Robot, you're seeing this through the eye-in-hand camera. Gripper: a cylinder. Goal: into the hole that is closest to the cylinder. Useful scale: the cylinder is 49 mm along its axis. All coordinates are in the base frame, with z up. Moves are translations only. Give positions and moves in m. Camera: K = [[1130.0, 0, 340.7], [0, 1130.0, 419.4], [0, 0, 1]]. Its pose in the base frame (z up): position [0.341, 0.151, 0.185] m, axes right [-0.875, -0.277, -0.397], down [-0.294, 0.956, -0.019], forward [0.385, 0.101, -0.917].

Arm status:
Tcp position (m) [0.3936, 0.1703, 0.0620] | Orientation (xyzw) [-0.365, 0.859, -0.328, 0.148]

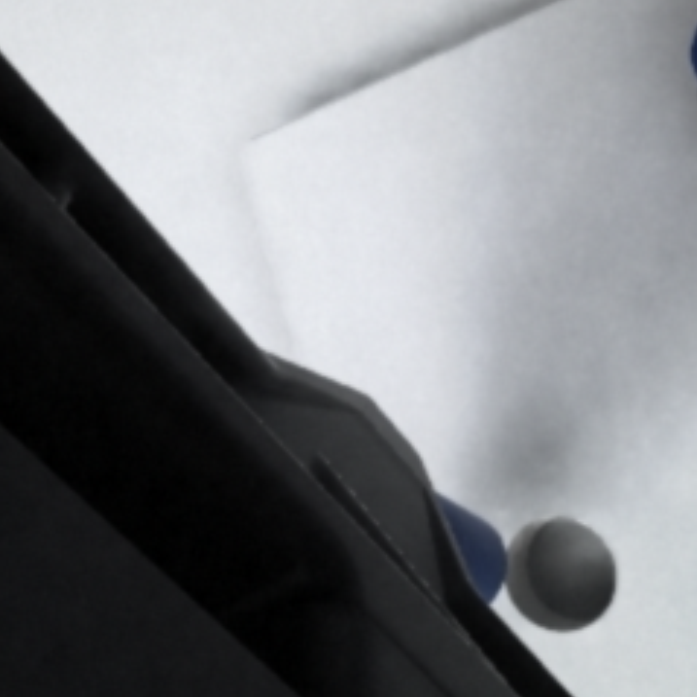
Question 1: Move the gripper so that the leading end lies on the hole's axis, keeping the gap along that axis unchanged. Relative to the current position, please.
[-0.0112, -0.0016, 0.0000]
